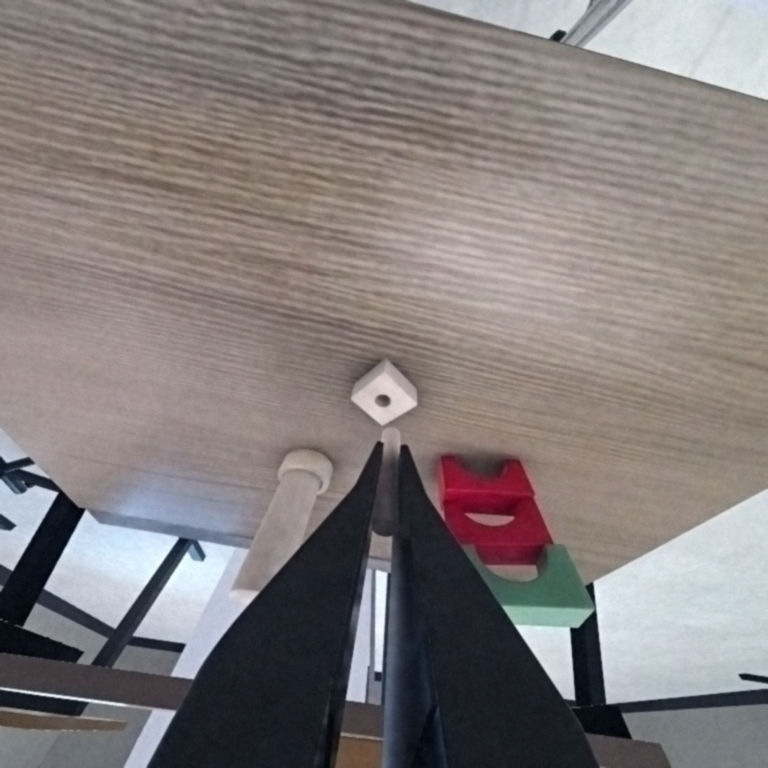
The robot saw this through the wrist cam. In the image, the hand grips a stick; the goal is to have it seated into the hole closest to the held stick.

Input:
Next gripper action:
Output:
Tilt the stick's tail end 8° away from the camera, pivoting on its leading end. Move the stick 6 mm left and 2 mm away from the camera. Then push it straight in.

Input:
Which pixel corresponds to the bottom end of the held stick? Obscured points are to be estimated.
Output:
[391, 434]

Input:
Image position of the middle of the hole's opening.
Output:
[382, 401]

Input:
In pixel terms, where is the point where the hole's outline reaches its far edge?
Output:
[382, 407]

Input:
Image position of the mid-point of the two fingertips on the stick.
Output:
[391, 454]

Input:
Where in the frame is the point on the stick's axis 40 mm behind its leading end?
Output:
[386, 504]

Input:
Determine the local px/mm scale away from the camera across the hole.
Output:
1.3

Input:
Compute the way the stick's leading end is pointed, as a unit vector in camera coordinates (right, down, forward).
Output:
[0.07, -0.45, 0.89]

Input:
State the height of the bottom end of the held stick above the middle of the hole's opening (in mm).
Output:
28 mm

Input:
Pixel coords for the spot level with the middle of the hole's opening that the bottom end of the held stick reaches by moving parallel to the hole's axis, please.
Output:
[393, 399]

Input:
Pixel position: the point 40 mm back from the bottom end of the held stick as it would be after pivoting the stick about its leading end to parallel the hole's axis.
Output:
[385, 513]
